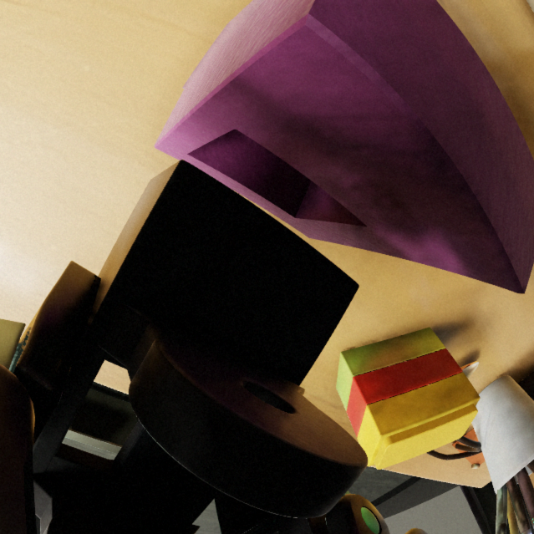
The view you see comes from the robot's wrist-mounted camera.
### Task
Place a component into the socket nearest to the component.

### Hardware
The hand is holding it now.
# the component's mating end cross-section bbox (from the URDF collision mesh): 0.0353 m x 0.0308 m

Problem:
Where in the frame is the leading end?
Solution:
(247, 220)
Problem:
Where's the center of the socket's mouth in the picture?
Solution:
(272, 183)
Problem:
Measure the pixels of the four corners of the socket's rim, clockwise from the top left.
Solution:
(187, 154), (235, 128), (368, 227), (293, 217)
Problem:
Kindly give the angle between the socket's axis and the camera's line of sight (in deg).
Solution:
73°
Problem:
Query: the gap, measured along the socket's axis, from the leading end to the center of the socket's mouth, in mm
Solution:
13.7 mm
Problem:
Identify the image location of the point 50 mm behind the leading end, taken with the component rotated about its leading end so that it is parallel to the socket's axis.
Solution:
(133, 444)
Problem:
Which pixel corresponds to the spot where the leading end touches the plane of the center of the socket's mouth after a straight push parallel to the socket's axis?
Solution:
(277, 157)
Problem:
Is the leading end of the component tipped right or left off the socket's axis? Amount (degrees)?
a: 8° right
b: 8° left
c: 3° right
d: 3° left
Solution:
c
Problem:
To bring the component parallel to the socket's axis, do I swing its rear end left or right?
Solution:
Right
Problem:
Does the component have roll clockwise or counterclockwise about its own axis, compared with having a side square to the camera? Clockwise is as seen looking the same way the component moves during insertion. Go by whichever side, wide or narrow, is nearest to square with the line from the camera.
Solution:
Clockwise
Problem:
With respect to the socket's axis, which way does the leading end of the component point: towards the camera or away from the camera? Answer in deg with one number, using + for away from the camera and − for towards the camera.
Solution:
+1
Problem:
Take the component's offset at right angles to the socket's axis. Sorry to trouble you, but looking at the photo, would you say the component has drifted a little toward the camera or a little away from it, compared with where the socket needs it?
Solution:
toward
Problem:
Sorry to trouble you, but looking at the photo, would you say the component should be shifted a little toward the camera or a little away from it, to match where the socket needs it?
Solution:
away
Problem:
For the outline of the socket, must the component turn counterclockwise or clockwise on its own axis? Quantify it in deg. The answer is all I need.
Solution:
Clockwise, 2°
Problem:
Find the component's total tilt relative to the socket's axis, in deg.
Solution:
3°
